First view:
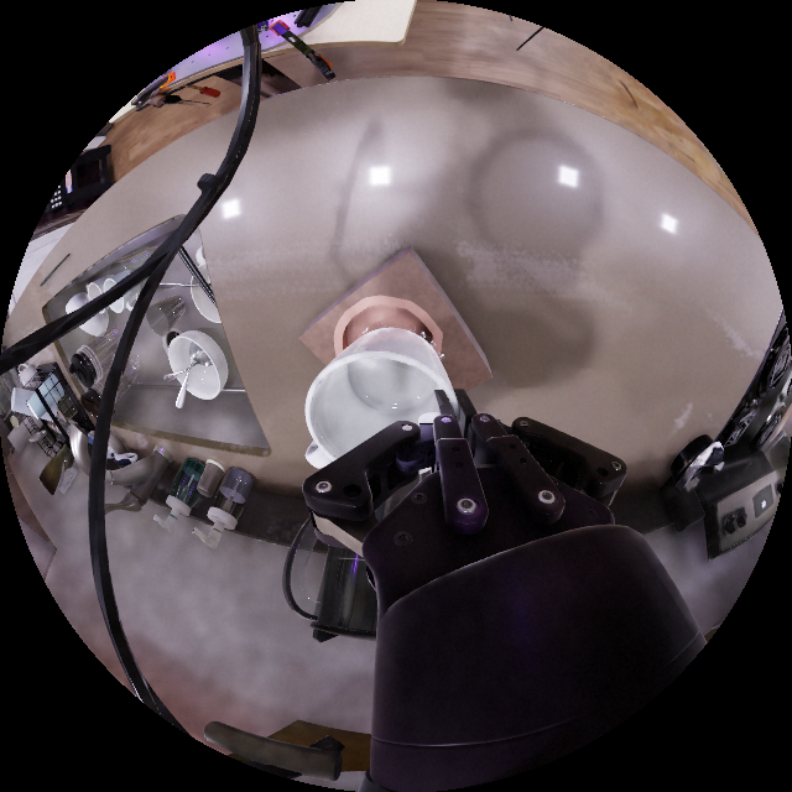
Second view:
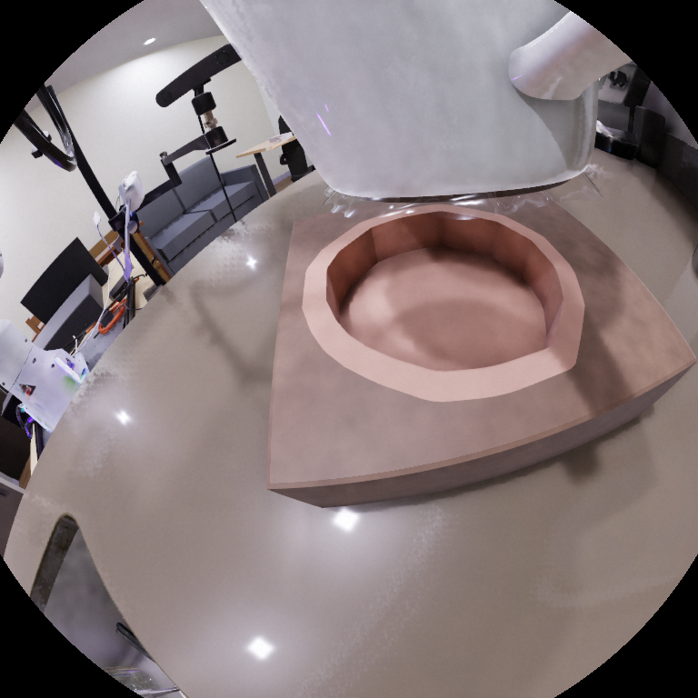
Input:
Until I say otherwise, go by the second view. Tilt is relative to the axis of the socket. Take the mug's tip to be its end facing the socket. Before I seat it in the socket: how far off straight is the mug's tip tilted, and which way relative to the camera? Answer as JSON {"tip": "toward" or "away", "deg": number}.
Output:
{"tip": "toward", "deg": 1.5}
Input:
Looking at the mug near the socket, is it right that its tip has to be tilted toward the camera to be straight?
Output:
No
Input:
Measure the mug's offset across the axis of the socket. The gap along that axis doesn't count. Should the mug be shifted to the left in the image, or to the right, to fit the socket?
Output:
It should be shifted to the left.
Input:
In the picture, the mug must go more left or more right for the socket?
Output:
More left
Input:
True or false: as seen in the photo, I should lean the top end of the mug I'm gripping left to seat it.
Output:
False
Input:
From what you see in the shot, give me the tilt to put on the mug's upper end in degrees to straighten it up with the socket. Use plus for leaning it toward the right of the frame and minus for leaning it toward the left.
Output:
7.8°
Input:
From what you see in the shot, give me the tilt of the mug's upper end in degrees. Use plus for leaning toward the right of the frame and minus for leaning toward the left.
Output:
-7.8°
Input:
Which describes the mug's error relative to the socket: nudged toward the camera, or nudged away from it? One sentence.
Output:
It's nudged away from the camera.
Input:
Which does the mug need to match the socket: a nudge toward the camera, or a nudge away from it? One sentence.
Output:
It needs a nudge toward the camera.
